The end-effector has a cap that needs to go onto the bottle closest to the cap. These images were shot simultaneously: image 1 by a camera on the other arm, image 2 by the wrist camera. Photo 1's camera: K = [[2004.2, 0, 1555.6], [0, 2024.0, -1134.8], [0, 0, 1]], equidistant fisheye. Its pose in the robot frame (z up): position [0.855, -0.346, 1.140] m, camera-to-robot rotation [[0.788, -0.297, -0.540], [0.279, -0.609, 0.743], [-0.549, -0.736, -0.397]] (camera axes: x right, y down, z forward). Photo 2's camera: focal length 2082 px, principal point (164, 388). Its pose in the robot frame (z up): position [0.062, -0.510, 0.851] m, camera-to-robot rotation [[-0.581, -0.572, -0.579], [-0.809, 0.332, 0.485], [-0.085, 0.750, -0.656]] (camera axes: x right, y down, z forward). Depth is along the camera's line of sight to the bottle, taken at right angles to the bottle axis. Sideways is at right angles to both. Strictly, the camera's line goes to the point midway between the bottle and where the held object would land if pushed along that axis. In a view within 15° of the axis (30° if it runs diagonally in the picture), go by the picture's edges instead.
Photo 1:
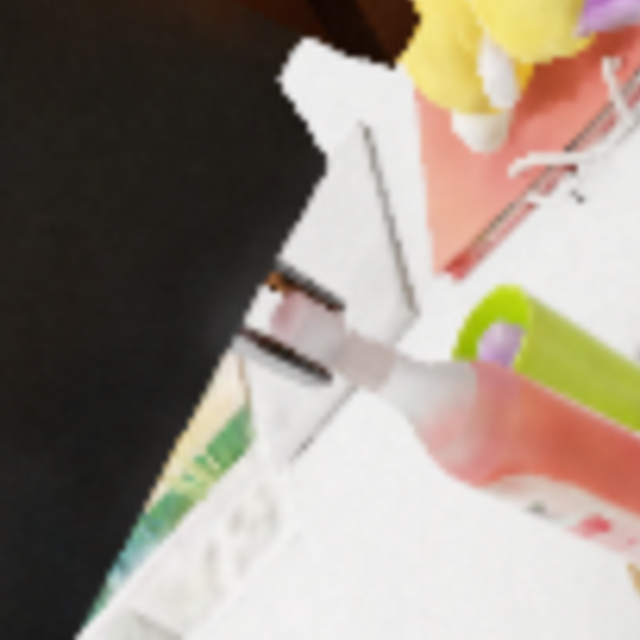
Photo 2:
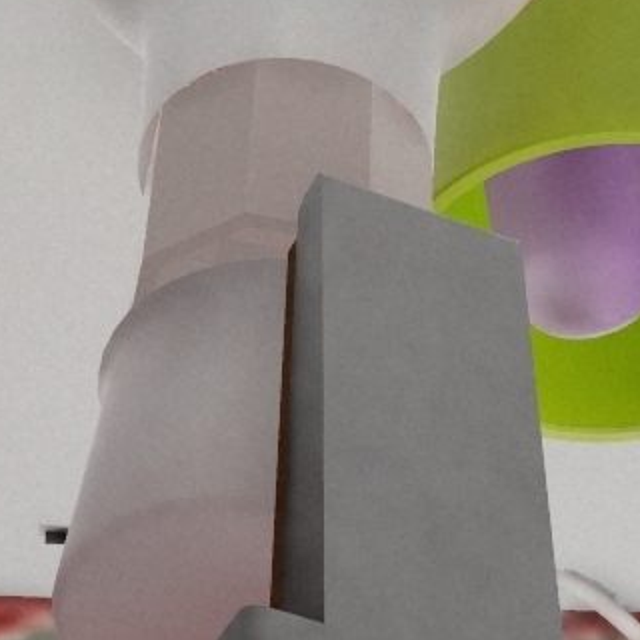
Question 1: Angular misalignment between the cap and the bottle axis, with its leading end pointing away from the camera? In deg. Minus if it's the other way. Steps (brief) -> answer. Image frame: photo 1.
If it were straight, the cap would be seen about 66° from end-on
It's seen about 61° from end-on
Its back end leans 66 - 61 = 5° toward the camera, so its leading end points away from the camera
Answer: 5

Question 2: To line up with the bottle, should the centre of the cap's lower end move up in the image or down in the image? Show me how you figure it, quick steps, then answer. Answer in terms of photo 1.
Leading end at (326, 344), bottle at (346, 351)
Gap along the axis ≈ 9.0 mm
Pushed straight on, it lands at (343, 354)
Its miss has a component of 3.8 px down in the image
Scale that way ≈ 2.08 px/mm
Offset = 3.8 / 2.08 = 1.8 mm
Answer: Up

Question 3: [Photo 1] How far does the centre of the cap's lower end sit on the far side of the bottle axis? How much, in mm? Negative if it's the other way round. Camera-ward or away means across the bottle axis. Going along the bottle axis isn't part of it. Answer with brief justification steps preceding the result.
Photo 1: leading end at (326, 344), bottle at (346, 351)
Photo 2: leading end at (302, 413), bottle at (275, 324)
Let g be the gap along the axis, d the offset away from photo 1's camera, and s the offset downward in photo 1
s ≈ 1.8 mm
In photo 1 it looks 8.9 mm out along the axis: 0.91 g + 0.41 d = 8.9
In photo 2 it looks 2.5 mm across the axis (right is positive): 0.67 d + 0.74 s = 2.5
Solving: g = 9.0 mm, d = 1.7 mm
Answer: 1.7

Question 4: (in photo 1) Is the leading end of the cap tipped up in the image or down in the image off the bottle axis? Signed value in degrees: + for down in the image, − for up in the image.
2
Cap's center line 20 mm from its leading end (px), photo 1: (290, 322)
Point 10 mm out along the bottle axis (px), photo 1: (327, 340)
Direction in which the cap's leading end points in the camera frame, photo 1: [0.46, 0.79, 0.41]
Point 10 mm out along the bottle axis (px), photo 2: (268, 421)
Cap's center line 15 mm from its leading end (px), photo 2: (274, 566)
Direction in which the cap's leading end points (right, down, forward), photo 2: [0.17, -0.71, 0.68]
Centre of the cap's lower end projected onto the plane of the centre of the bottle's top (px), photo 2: (306, 327)
